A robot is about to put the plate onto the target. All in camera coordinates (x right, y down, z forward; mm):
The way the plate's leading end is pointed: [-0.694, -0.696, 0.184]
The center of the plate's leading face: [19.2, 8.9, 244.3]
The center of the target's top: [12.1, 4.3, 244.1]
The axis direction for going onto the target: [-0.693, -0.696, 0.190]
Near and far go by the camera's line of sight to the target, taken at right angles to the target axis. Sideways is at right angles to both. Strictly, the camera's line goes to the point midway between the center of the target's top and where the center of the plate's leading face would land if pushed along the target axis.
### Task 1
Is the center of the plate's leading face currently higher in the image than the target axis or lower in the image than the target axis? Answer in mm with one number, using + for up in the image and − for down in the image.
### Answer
2
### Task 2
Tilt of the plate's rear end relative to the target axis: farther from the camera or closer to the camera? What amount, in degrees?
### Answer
0.3° farther
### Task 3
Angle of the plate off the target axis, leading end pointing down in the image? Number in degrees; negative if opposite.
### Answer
0.0
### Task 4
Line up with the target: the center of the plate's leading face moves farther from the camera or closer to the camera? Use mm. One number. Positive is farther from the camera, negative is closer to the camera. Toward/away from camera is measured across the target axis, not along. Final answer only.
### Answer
-2
